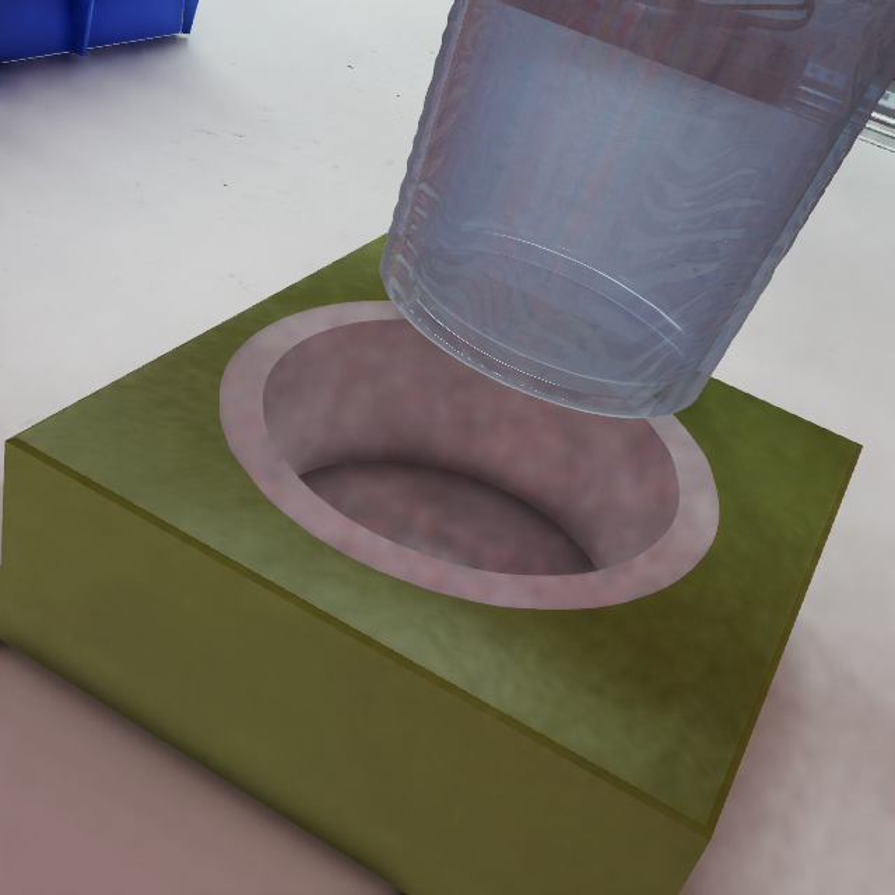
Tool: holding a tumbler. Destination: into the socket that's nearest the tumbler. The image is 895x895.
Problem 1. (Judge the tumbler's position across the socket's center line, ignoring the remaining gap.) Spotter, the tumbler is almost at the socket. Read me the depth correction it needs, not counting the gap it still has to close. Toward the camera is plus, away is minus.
+36 mm
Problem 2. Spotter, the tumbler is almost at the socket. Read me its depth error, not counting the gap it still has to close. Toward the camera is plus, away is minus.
-36 mm
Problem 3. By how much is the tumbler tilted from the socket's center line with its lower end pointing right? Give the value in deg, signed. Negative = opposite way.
-5
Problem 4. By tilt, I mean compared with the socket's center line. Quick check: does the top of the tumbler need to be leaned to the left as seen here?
Yes.
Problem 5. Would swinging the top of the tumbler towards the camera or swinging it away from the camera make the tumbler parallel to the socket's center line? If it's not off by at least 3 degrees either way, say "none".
Towards
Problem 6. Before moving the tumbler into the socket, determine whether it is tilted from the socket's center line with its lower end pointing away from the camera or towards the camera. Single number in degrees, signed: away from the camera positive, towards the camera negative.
-5
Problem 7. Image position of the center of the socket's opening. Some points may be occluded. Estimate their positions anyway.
(475, 430)
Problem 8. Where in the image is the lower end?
(540, 325)
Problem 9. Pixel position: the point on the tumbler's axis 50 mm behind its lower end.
(645, 81)
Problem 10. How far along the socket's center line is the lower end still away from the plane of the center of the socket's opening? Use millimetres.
5 mm
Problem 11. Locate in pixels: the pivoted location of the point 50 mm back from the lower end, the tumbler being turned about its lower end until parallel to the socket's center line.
(621, 77)
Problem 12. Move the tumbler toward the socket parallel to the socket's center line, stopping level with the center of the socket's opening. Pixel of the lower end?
(533, 346)
